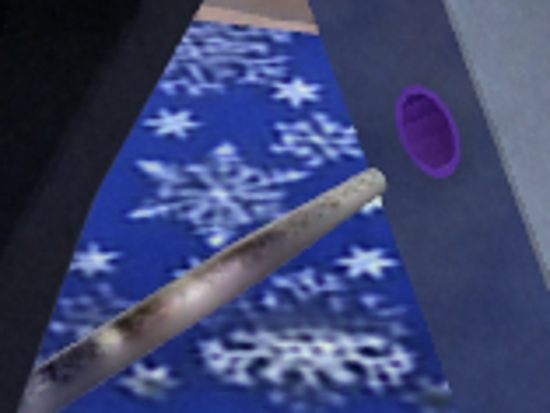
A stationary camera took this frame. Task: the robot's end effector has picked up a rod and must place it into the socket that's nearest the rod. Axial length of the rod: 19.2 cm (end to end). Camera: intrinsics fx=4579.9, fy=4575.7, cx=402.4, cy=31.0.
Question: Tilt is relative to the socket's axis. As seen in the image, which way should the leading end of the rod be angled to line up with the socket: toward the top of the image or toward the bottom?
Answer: bottom
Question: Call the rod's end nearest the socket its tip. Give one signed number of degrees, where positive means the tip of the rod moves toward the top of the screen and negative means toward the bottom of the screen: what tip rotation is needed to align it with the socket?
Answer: -8
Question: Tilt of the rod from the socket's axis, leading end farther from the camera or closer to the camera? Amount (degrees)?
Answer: Closer, 5°
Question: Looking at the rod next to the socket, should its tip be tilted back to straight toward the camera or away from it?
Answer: Its tip should be tilted back away from the camera.
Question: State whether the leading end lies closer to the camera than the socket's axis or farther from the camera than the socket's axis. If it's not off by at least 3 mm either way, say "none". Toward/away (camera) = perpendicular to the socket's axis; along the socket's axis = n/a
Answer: none
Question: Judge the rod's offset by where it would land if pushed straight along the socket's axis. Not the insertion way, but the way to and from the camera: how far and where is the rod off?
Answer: 2 mm too close to the camera
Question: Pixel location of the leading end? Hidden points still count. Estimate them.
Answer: [382, 176]
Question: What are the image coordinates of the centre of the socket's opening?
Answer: [427, 131]
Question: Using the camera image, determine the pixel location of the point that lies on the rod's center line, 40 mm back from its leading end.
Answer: [67, 377]
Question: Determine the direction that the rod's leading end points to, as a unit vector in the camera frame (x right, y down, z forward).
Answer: [0.74, -0.46, 0.49]
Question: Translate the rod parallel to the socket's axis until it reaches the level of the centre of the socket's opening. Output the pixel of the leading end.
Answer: [445, 148]
